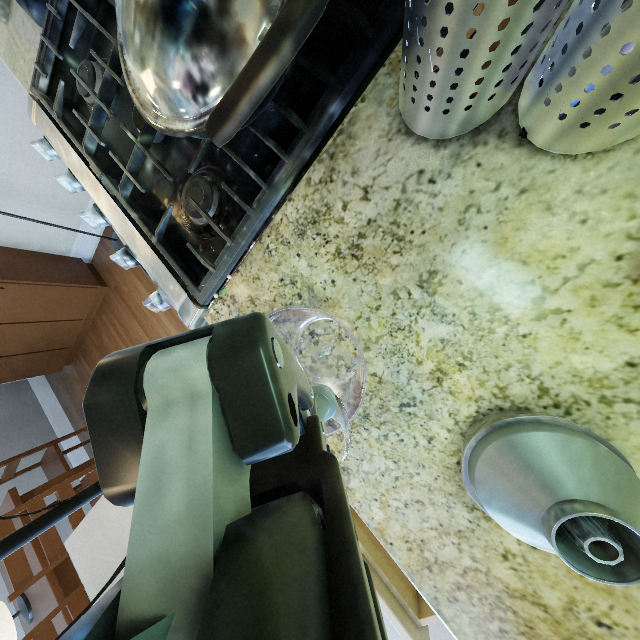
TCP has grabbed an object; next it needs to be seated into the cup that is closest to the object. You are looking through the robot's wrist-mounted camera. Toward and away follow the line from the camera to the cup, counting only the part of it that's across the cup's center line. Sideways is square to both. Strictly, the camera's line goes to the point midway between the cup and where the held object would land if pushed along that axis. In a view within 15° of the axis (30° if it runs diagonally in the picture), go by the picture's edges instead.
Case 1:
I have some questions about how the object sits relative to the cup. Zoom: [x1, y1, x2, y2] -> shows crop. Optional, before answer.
[180, 240, 510, 570]
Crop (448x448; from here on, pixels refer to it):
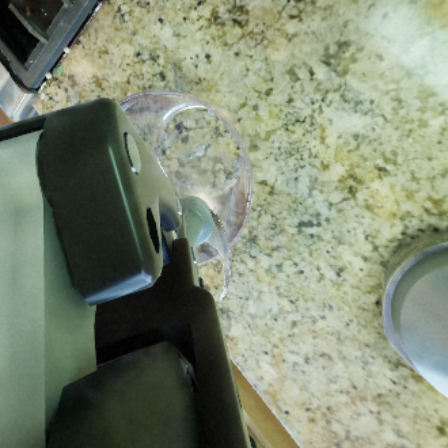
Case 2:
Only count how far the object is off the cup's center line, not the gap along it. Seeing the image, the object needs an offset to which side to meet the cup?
The left
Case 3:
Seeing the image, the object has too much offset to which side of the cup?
The right
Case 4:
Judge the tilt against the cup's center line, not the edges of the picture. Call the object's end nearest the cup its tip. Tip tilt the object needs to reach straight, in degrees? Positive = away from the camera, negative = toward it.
-7°
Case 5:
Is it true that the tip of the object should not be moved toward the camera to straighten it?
No
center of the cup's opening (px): [160, 179]
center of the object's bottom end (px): [192, 215]
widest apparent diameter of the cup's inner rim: 179 px
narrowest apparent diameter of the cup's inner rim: 153 px
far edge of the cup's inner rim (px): [112, 232]
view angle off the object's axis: 27°
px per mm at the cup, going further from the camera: 1.2
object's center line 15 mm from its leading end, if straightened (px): [185, 227]
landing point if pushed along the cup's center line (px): [200, 203]
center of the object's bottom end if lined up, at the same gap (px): [149, 188]
